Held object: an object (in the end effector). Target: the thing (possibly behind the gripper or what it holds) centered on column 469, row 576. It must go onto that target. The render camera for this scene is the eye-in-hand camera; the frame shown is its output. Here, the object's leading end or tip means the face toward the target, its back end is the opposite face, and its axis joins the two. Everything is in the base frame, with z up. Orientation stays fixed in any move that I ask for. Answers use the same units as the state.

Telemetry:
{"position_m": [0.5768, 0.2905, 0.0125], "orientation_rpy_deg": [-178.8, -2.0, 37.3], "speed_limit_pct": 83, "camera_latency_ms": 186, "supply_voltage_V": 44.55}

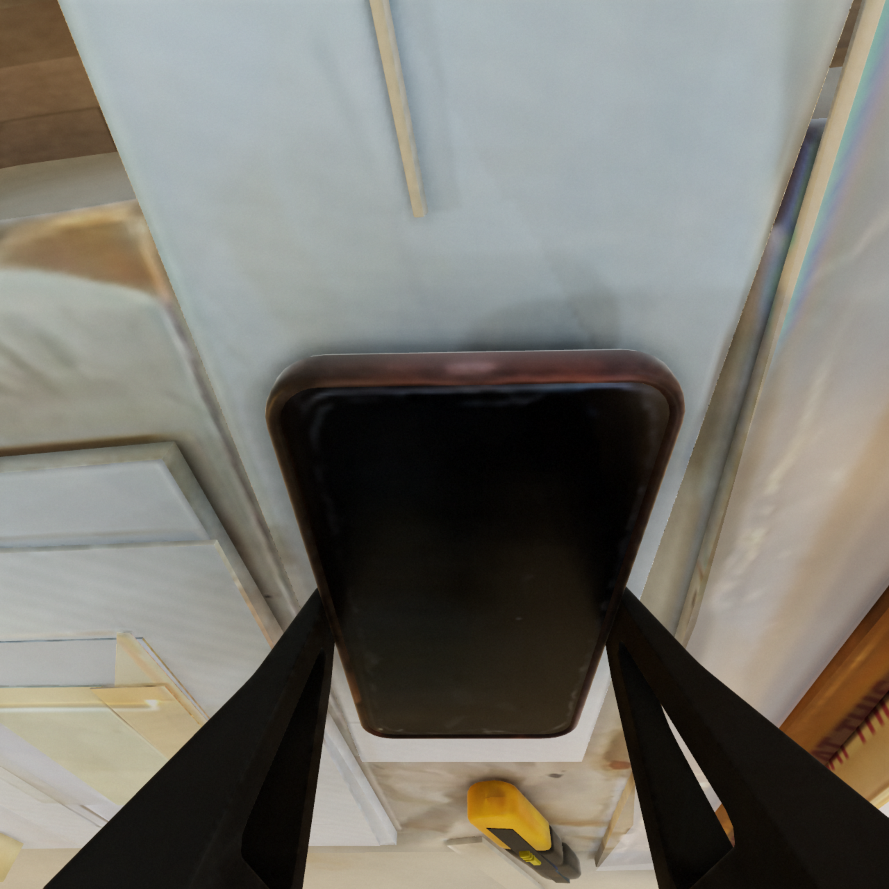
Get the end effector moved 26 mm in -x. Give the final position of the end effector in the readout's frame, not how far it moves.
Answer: [0.5508, 0.2905, 0.0125]
